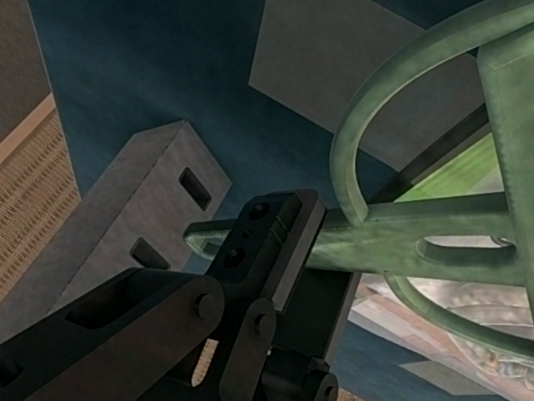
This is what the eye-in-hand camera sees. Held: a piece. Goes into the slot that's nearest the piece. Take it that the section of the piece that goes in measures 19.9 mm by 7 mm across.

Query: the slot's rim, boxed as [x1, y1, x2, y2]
[130, 238, 169, 281]
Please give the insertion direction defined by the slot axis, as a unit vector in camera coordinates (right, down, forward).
[-0.71, -0.03, 0.70]
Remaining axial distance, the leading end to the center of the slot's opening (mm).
27.4 mm
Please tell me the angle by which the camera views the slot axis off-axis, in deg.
37°
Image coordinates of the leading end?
(190, 240)
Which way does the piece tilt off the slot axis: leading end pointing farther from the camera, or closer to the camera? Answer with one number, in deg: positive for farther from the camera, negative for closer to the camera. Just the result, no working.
1
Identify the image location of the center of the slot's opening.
(151, 260)
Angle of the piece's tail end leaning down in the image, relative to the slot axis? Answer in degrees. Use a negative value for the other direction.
-1
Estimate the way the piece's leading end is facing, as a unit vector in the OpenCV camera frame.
[-0.70, -0.01, 0.71]
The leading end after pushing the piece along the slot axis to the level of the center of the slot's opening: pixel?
(151, 238)
